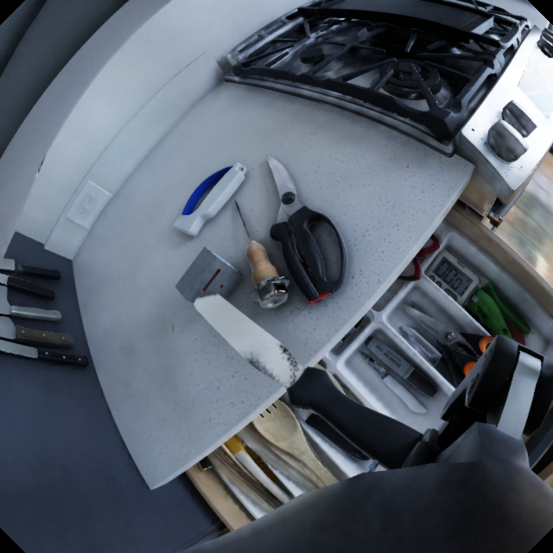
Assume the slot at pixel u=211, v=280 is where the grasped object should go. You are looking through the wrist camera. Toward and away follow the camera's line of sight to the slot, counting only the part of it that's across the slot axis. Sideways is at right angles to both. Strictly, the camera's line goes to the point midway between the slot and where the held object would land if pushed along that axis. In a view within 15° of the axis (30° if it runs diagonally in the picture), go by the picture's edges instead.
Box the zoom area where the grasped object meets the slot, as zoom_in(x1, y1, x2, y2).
zoom_in(150, 250, 280, 380)
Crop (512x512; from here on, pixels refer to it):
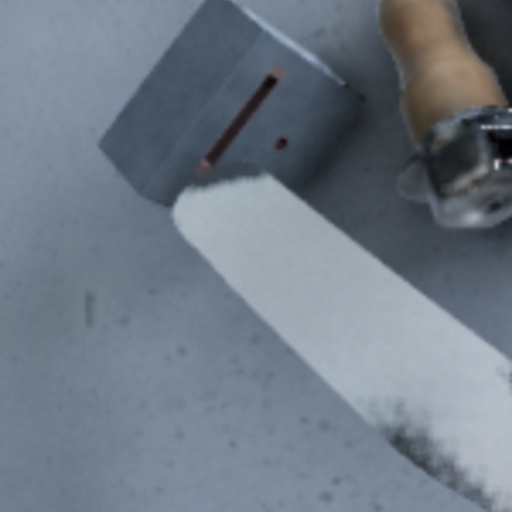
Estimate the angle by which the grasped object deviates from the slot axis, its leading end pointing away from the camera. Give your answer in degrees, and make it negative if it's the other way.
13.2
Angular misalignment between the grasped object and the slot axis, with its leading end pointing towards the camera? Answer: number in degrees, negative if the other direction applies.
-13.2
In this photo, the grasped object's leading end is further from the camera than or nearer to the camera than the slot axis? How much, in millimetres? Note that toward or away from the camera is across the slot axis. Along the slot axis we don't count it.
3.9 mm nearer
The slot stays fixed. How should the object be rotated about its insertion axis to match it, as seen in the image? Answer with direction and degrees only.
counterclockwise 25.5 degrees
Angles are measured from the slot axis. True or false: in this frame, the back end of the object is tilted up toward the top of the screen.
True
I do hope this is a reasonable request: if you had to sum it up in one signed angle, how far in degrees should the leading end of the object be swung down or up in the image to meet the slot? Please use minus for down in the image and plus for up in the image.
+3.5°
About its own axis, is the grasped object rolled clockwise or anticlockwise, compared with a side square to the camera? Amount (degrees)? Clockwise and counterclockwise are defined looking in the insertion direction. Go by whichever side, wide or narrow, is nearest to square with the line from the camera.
13.6° clockwise
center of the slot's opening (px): (239, 121)
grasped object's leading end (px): (198, 179)
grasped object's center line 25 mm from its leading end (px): (242, 219)
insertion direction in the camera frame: [-0.70, -0.53, 0.48]
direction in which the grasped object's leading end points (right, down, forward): [-0.67, -0.36, 0.65]
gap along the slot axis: 7.6 mm
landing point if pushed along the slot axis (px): (184, 164)
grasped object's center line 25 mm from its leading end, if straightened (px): (249, 233)
